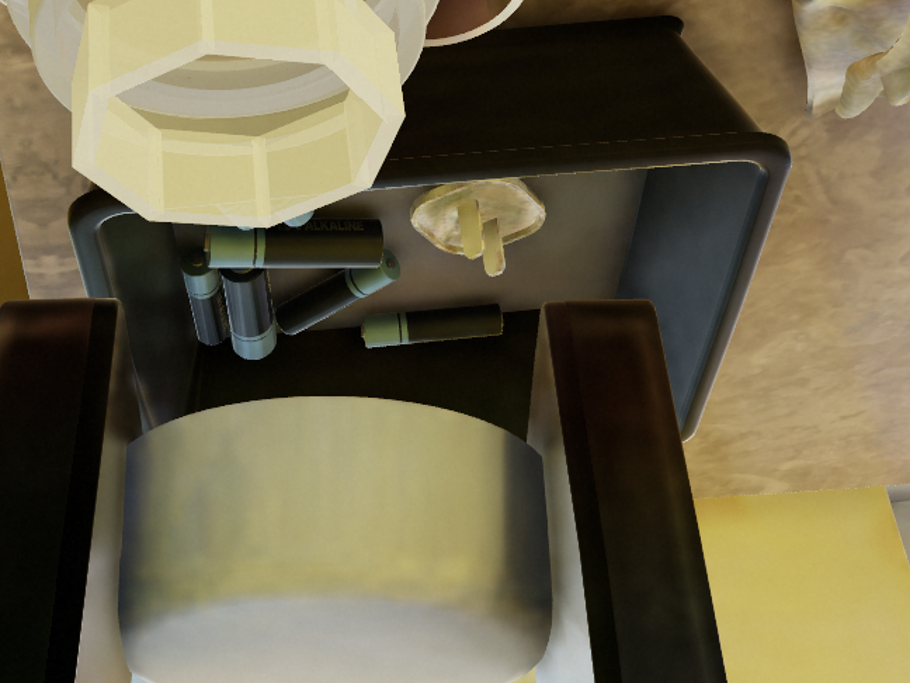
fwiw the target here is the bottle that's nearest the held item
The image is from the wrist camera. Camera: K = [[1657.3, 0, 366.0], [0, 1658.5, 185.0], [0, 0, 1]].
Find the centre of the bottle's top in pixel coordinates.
(238, 141)

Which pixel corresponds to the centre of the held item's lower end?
(330, 488)

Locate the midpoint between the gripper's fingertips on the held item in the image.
(329, 396)

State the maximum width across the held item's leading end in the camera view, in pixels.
446 px

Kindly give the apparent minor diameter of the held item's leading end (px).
170 px

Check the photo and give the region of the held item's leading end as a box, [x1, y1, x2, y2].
[106, 393, 552, 563]

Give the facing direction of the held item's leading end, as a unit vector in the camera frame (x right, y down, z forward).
[0.00, -0.84, 0.54]

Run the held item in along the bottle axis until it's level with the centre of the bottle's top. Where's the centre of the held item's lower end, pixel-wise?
(302, 180)

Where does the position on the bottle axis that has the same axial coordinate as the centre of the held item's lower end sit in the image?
(259, 459)

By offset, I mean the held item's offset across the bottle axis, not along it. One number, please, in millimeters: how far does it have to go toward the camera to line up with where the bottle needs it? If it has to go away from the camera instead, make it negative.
+5 mm

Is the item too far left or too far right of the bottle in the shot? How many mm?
Right, 4 mm

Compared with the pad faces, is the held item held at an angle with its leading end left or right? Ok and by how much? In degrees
Right, 1°

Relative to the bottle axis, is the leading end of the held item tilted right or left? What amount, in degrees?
Right, 5°
